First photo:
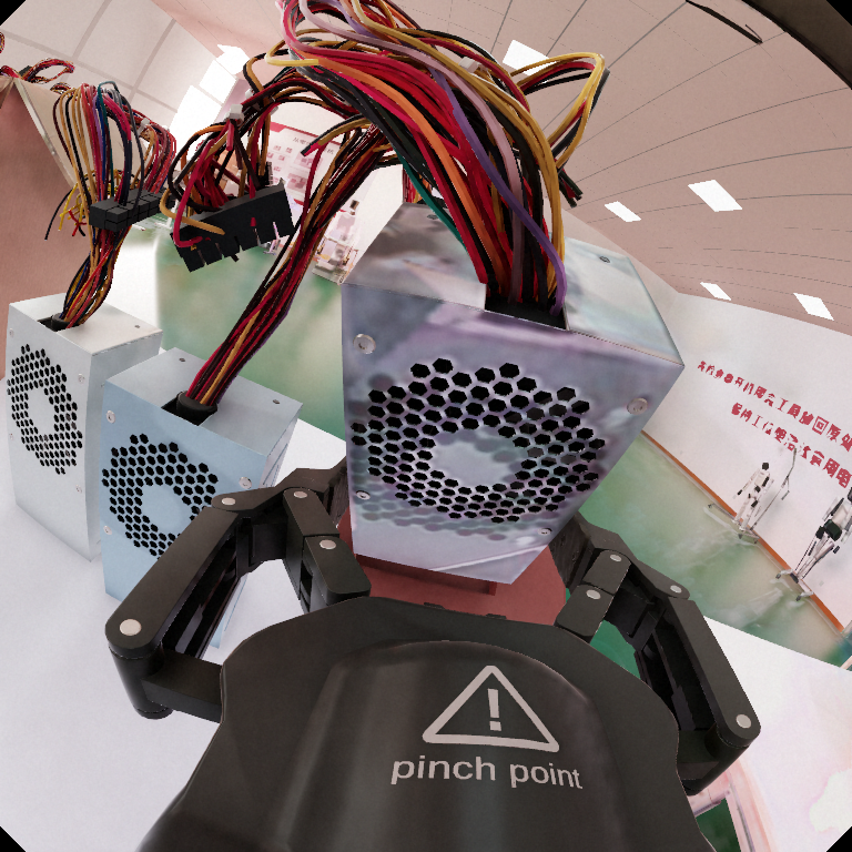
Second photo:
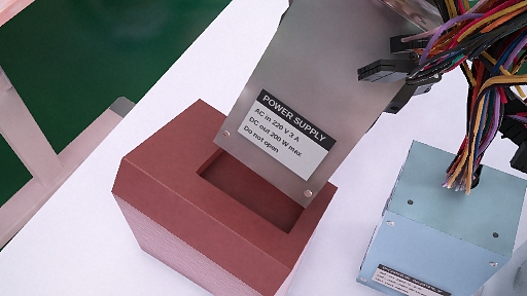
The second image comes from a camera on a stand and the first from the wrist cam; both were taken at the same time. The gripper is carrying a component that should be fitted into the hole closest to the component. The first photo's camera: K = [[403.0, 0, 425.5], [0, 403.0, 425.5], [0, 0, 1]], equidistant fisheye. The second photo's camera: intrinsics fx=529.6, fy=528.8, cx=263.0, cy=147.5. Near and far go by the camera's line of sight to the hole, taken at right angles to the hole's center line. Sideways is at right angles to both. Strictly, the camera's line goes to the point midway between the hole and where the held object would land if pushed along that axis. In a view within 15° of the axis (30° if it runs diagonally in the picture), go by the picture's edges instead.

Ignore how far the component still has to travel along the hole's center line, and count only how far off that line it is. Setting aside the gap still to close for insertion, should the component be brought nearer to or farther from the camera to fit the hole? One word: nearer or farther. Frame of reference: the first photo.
farther
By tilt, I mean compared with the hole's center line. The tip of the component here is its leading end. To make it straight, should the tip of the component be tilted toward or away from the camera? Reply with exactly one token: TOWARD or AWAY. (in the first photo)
TOWARD
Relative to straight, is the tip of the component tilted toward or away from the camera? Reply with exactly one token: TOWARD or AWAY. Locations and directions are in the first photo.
AWAY
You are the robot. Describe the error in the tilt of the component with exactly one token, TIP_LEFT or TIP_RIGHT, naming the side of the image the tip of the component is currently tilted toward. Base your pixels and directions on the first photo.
TIP_RIGHT
